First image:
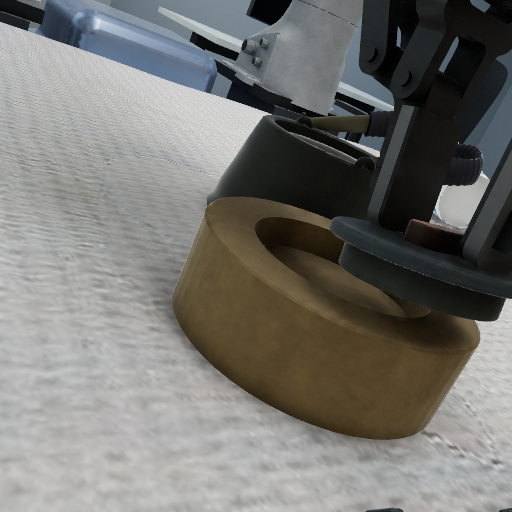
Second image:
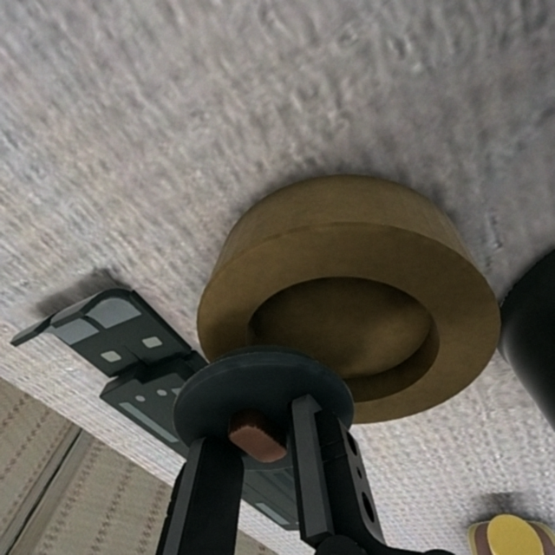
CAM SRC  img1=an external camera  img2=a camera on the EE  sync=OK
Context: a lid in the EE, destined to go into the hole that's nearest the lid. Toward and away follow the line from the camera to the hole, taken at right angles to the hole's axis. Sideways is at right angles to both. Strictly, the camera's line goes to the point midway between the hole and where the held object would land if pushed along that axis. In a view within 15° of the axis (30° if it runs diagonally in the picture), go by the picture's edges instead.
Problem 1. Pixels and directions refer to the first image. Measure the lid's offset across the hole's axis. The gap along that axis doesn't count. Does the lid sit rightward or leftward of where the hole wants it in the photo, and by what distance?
Rightward, 23.9 mm
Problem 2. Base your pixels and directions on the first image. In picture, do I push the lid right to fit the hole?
No
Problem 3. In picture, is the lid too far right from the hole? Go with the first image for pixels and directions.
Yes
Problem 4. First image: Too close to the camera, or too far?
Too close.
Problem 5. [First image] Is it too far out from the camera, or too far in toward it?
Too far in toward the camera, 18.5 mm.
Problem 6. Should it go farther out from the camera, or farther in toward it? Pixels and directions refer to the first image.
Farther out from the camera, 18.5 mm.
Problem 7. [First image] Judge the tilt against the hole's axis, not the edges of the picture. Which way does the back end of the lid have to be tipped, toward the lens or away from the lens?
Toward the lens
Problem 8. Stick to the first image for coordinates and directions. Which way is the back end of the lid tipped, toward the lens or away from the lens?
Away from the lens
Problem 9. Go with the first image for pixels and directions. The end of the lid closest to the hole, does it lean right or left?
It leans right.
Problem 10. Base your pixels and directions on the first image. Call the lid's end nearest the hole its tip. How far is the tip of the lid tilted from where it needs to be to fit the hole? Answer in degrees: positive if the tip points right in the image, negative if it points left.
+7.9°
